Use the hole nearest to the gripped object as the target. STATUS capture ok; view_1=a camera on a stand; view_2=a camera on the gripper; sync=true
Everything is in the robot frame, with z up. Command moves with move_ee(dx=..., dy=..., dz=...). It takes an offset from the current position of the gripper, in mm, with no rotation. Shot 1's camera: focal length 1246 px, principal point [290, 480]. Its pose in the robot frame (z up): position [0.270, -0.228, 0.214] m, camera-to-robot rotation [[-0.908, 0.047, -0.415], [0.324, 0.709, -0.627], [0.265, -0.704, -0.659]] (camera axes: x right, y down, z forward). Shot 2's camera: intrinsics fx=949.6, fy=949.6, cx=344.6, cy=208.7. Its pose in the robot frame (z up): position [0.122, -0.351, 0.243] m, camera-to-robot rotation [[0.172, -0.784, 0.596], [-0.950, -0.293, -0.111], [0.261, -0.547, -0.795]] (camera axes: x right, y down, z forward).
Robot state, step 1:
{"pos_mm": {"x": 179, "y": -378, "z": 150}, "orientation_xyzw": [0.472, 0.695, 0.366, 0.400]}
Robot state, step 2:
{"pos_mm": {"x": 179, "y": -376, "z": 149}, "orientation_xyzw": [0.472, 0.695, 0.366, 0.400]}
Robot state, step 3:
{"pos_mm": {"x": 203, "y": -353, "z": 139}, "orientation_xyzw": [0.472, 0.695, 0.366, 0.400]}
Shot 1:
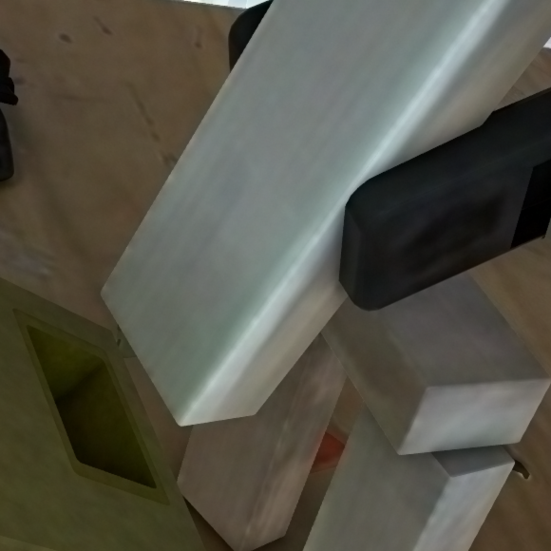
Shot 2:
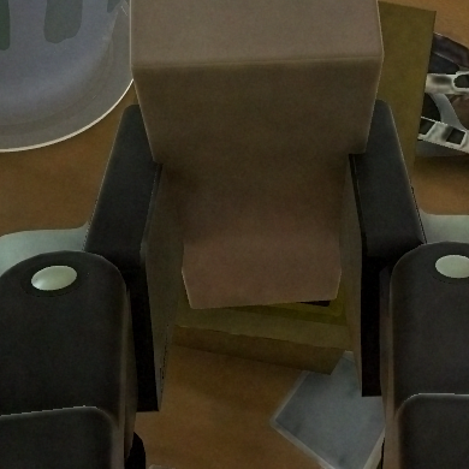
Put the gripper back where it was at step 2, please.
move_ee(dx=-24, dy=-23, dz=10)

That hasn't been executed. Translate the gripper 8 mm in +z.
move_ee(dx=0, dy=0, dz=8)
